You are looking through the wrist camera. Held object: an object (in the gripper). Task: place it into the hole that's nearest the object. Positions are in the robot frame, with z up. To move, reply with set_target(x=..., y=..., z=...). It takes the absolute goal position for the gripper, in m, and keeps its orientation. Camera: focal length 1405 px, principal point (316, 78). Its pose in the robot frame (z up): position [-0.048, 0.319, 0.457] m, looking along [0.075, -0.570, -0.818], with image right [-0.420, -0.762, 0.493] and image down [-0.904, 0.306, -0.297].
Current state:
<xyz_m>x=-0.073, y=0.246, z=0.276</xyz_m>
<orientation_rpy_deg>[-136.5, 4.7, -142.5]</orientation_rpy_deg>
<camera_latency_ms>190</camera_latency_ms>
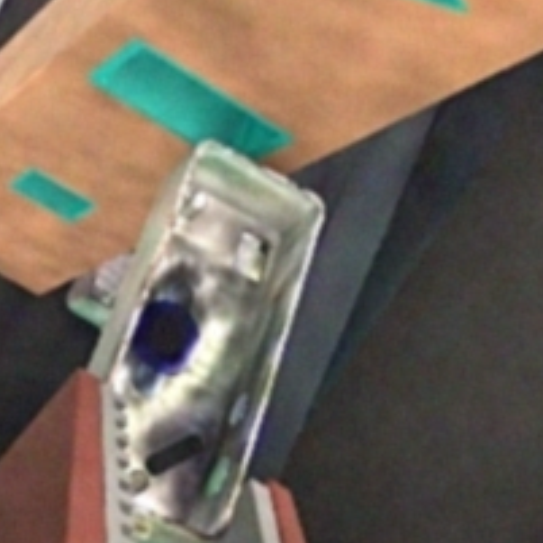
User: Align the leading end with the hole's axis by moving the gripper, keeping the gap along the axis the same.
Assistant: set_target(x=-0.063, y=0.254, z=0.271)
